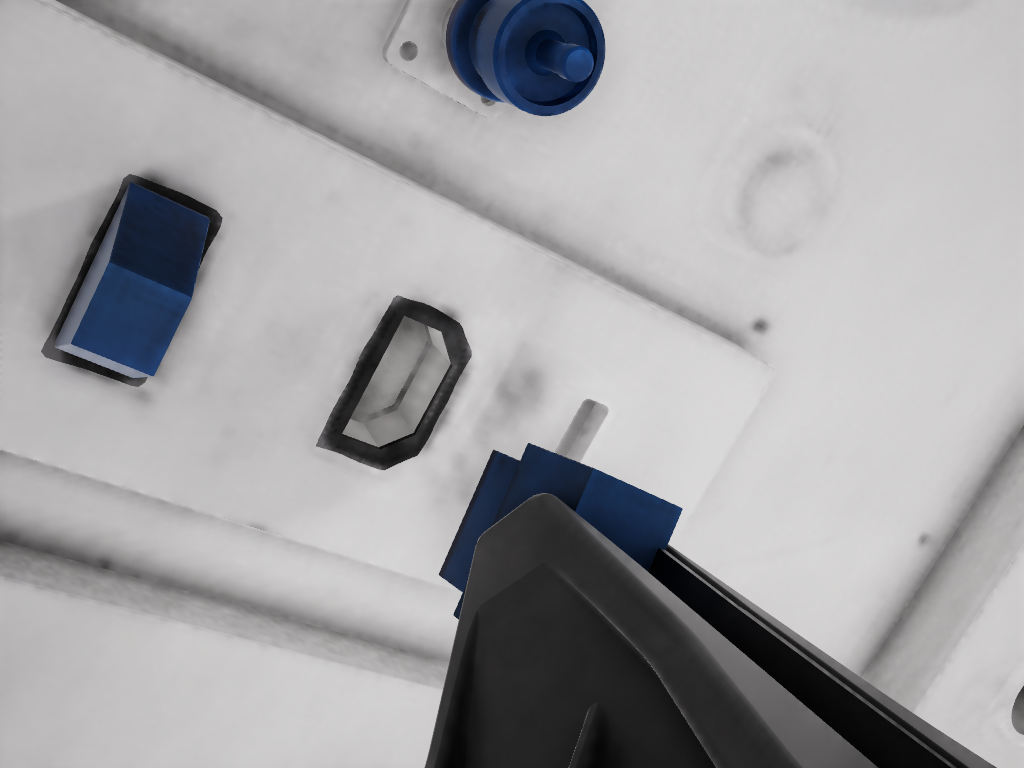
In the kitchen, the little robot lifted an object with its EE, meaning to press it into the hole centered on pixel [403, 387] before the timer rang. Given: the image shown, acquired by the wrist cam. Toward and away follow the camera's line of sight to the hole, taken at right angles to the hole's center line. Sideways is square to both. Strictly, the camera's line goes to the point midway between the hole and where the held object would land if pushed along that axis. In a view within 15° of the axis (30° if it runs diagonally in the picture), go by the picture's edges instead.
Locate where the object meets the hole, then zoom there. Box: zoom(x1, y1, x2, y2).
zoom(270, 240, 740, 710)
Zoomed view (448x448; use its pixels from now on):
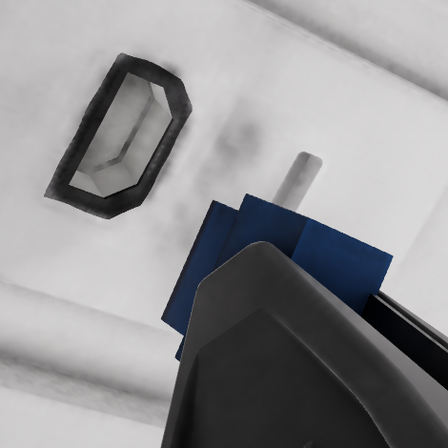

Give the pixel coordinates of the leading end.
(212, 269)

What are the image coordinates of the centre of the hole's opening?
(127, 141)

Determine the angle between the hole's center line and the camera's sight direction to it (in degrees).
28°

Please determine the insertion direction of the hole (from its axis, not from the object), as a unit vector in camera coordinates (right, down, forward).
[-0.37, -0.38, 0.85]

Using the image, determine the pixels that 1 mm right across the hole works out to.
7.2

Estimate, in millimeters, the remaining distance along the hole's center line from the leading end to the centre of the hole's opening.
21.1 mm

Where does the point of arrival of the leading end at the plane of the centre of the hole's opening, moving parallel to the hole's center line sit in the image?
(160, 200)

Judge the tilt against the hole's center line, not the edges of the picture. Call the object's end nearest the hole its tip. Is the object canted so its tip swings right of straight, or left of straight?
Left

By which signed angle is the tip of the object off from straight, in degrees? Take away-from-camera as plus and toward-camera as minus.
+10°

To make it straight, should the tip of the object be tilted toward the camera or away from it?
The tip should be tilted 10° toward the camera.

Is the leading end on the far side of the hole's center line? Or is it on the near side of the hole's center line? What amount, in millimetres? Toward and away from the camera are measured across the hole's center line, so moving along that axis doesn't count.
Far side, 11.0 mm

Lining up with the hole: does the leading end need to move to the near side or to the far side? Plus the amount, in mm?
Near side, 11.0 mm
